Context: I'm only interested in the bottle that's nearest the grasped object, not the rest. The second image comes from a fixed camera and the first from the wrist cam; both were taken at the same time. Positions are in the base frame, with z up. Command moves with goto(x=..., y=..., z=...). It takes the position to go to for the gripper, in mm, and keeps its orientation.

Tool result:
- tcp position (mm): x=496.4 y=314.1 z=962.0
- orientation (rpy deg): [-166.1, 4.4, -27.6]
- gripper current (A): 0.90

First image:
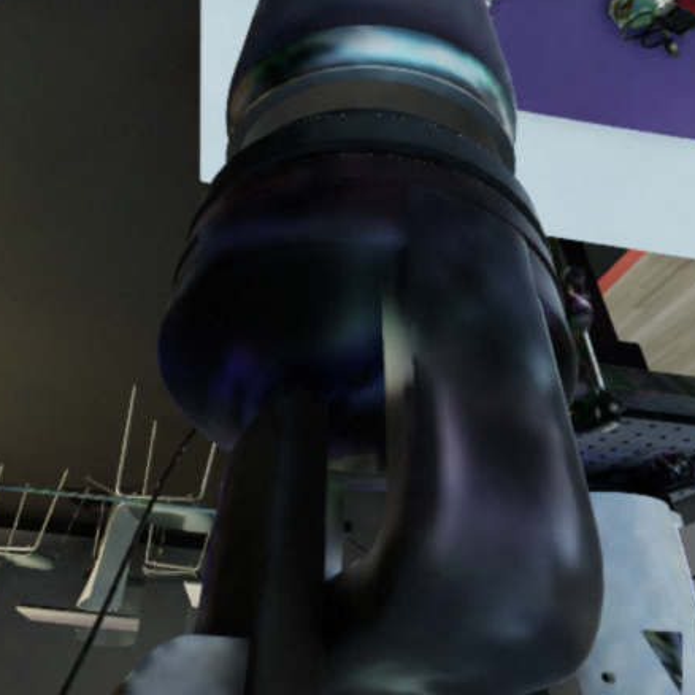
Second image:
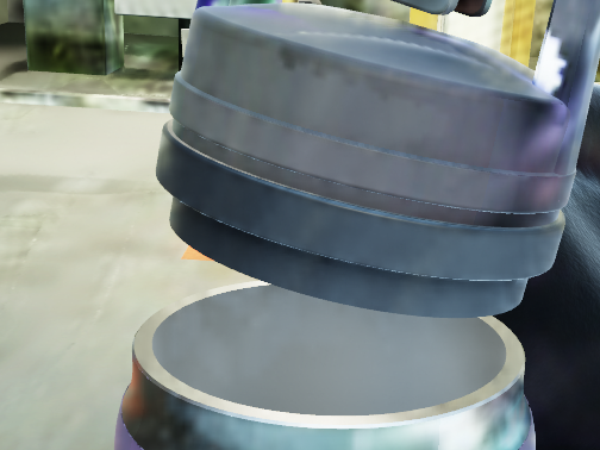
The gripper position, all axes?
x=496.4 y=314.1 z=962.0
